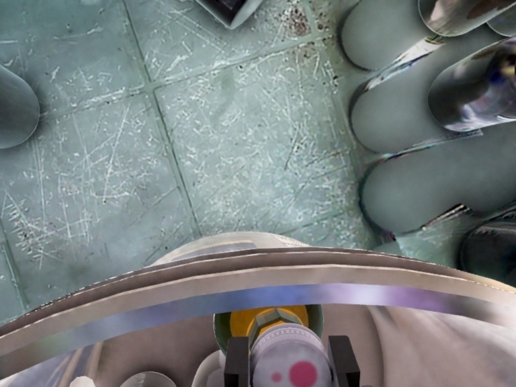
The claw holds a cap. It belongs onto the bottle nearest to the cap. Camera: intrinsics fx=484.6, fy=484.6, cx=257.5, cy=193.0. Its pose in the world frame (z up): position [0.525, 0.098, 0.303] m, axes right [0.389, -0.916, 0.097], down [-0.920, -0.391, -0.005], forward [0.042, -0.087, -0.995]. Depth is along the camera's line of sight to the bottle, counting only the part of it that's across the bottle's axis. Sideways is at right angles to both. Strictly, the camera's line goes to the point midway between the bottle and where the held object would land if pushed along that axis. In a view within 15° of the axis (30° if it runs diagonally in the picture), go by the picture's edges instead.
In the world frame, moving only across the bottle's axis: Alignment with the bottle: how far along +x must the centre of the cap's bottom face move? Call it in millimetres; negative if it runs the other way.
2.9
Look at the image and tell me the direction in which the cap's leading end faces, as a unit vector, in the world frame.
[0.05, -0.08, -1.00]
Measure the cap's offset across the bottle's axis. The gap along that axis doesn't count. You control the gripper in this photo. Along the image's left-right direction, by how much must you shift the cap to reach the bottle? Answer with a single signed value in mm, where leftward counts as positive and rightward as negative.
+0.6 mm
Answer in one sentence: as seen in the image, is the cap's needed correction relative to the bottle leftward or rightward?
Its needed correction is leftward.
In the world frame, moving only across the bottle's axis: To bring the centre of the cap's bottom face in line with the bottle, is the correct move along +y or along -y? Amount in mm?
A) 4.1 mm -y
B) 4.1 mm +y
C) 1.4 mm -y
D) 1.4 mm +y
B
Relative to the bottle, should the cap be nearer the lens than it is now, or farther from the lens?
Nearer
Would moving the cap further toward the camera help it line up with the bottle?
Yes
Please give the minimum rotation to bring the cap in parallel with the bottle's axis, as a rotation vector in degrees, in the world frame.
[4, 3, 0]
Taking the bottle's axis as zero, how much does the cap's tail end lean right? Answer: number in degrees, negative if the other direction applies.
-5
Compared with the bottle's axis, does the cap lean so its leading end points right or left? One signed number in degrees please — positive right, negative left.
5
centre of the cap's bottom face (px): (288, 361)
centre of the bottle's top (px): (280, 348)
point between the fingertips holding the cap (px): (288, 355)
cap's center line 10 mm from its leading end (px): (290, 371)
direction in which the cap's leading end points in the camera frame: [-0.01, -0.01, 1.00]
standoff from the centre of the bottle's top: 2.8 mm
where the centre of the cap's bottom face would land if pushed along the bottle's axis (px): (287, 359)
